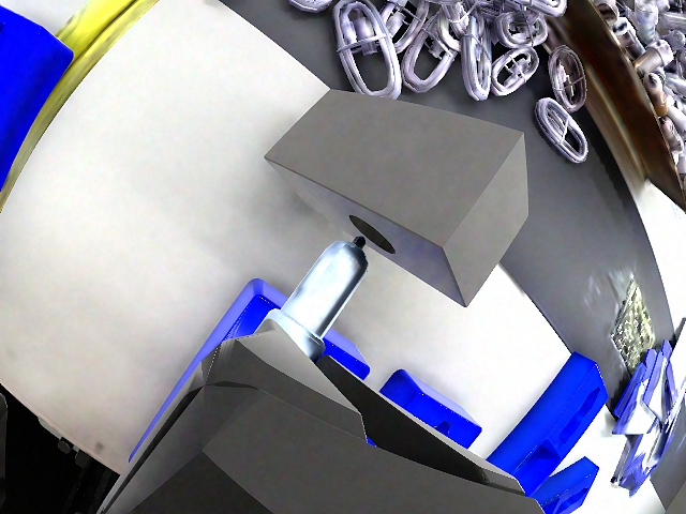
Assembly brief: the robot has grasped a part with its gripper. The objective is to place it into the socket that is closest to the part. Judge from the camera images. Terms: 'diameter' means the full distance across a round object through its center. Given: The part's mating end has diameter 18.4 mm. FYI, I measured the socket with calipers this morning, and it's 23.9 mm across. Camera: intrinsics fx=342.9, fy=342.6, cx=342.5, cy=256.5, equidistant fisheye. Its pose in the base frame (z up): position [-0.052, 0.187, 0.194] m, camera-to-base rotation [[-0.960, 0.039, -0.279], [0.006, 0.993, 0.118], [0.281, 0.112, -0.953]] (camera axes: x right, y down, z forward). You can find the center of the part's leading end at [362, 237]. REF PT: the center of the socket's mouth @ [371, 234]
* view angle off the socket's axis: 78°
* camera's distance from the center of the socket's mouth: 13.9 cm
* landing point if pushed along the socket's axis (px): [368, 230]
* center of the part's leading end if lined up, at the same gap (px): [366, 241]
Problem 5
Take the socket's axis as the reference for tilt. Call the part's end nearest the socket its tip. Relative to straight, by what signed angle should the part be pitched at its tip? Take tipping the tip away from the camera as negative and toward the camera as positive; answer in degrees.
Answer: +10°
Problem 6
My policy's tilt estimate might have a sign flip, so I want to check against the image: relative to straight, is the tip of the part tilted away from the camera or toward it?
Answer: The tip is tilted away from the camera.
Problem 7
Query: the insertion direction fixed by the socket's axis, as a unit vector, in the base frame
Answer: [-0.67, -0.74, 0.00]
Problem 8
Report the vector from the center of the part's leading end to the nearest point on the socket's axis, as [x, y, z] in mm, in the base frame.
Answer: [-2.2, 2.0, -2.3]
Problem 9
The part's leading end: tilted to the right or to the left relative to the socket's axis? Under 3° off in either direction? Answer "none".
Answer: left
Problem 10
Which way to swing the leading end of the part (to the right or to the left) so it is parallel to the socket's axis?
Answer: right
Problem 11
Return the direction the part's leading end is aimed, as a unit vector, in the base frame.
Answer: [-0.64, -0.74, -0.18]
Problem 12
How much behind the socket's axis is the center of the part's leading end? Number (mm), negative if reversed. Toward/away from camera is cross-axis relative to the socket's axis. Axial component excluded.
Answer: -3.1
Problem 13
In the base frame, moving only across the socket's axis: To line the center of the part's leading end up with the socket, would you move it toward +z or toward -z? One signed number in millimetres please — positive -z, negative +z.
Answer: 2.3
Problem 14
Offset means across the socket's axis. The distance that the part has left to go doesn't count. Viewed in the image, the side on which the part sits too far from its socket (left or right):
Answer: Left
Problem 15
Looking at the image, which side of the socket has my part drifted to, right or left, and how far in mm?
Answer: Left, 2.1 mm
